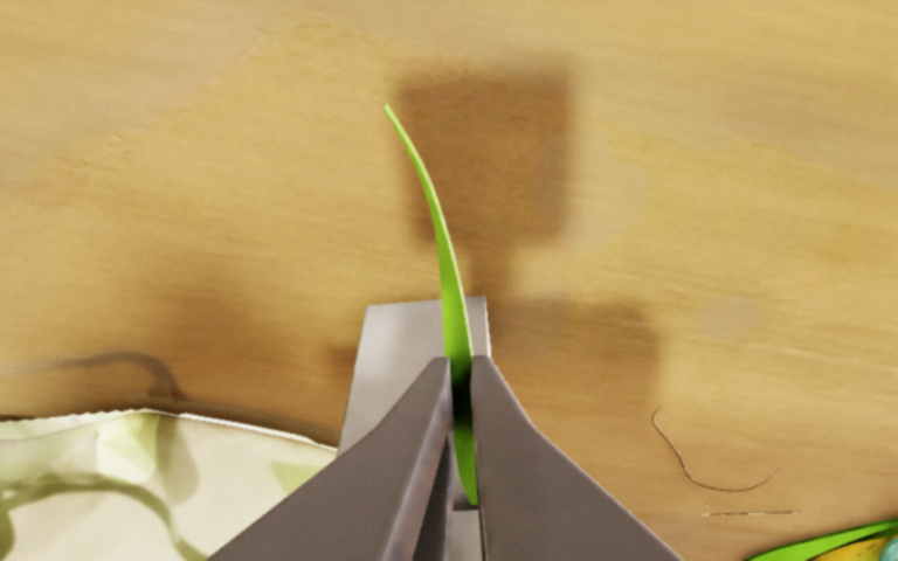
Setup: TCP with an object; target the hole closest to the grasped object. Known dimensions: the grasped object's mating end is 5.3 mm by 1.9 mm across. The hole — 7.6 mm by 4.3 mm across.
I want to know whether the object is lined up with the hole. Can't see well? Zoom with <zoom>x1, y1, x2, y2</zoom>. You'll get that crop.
<zoom>370, 381, 550, 561</zoom>
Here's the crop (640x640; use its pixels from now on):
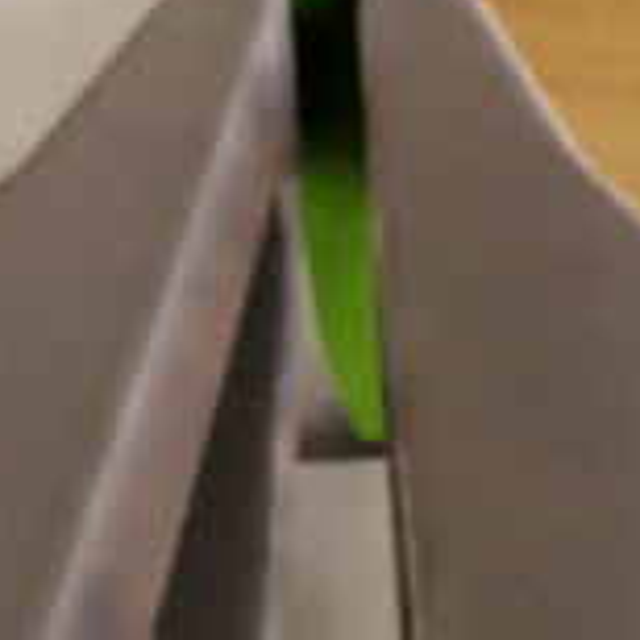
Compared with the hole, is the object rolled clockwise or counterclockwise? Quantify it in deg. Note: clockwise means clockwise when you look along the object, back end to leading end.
Clockwise, 10°
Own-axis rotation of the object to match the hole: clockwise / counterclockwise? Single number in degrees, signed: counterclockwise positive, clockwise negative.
10
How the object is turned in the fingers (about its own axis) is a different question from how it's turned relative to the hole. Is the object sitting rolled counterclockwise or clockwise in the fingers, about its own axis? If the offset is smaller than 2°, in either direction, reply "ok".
Clockwise
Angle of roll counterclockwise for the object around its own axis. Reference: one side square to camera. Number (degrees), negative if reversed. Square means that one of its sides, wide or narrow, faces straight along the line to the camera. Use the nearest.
-15
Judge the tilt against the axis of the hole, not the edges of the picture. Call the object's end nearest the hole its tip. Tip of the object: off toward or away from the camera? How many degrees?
Toward, 11°
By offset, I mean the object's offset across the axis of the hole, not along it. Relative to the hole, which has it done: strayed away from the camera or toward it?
toward
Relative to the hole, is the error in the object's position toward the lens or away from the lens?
Toward the lens
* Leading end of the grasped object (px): (378, 427)
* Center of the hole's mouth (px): (334, 430)
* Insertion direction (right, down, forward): [0.12, 0.81, 0.58]
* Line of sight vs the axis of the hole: 35°
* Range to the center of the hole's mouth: 13.8 cm
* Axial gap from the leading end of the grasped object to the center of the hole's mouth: 2.5 mm
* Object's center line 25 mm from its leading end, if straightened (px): (334, 142)
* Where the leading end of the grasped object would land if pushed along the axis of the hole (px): (382, 452)
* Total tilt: 11°
